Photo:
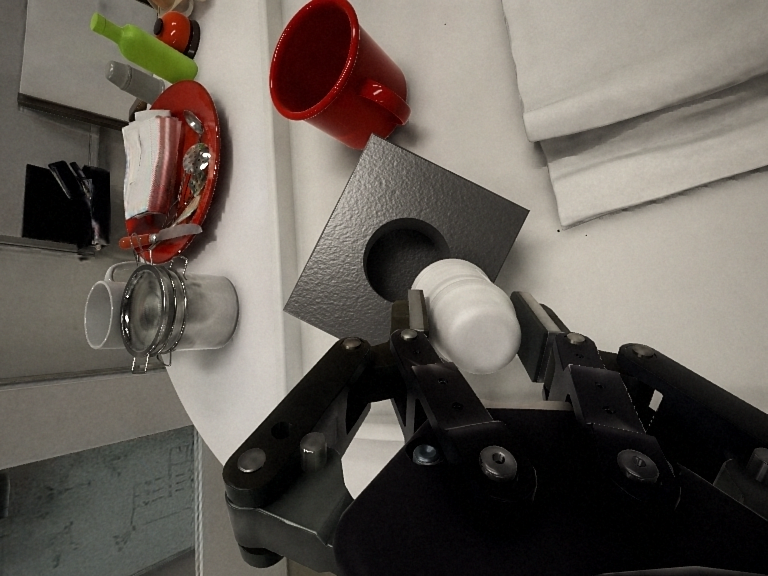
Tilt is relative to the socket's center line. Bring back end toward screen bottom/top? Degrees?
Toward screen top, 11°
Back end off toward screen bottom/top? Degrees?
Toward screen bottom, 11°
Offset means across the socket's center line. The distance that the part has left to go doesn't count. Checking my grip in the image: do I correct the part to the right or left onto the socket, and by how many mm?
Left, 23 mm
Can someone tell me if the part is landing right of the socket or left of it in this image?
It's landing right of it.
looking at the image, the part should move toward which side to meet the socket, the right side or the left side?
the left side
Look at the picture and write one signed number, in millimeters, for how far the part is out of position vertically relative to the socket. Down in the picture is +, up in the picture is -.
+22 mm
